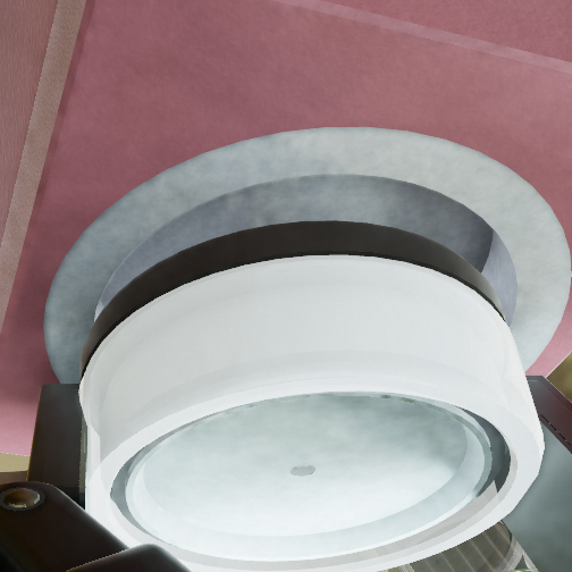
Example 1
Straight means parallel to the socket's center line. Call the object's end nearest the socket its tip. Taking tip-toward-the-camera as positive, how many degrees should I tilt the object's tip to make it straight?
-4 degrees

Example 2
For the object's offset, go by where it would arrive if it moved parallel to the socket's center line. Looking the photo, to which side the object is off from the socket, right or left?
Left

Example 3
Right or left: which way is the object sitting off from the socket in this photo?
left
